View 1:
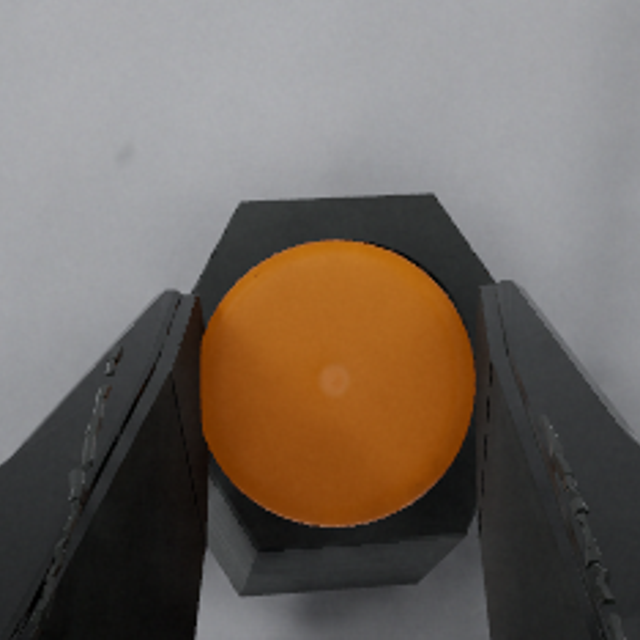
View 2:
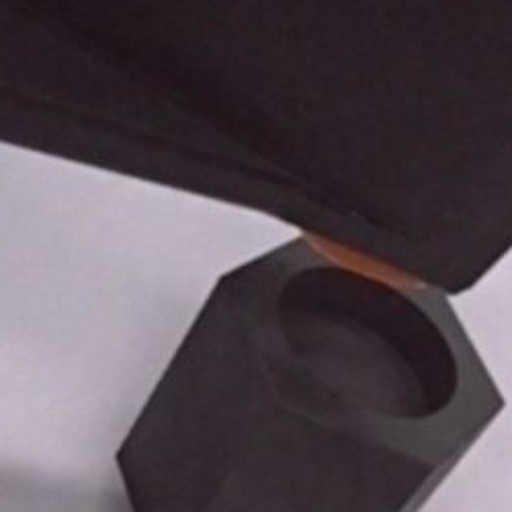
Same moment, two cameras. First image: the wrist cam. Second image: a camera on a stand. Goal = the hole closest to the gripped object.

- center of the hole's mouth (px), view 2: (370, 339)
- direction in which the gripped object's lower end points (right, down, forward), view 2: [-0.29, 0.78, 0.56]
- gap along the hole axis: 14.6 mm
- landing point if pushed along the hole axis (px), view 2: (323, 319)
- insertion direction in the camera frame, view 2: [-0.50, 0.67, 0.55]
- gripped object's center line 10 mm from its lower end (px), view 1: (334, 380)
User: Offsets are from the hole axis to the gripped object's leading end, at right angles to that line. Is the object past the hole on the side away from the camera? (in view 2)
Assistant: No
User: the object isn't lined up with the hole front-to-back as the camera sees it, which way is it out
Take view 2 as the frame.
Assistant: forward, toward the camera
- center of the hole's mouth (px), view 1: (350, 363)
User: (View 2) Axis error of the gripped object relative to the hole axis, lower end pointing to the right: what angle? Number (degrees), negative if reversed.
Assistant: 13
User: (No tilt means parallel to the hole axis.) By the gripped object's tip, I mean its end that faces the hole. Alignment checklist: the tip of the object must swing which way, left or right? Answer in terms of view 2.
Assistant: left
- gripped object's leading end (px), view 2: (388, 223)
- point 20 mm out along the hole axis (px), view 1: (375, 303)
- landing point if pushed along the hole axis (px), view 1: (324, 423)
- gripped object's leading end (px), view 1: (340, 385)
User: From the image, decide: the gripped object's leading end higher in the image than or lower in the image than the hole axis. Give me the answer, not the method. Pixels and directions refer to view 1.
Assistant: lower
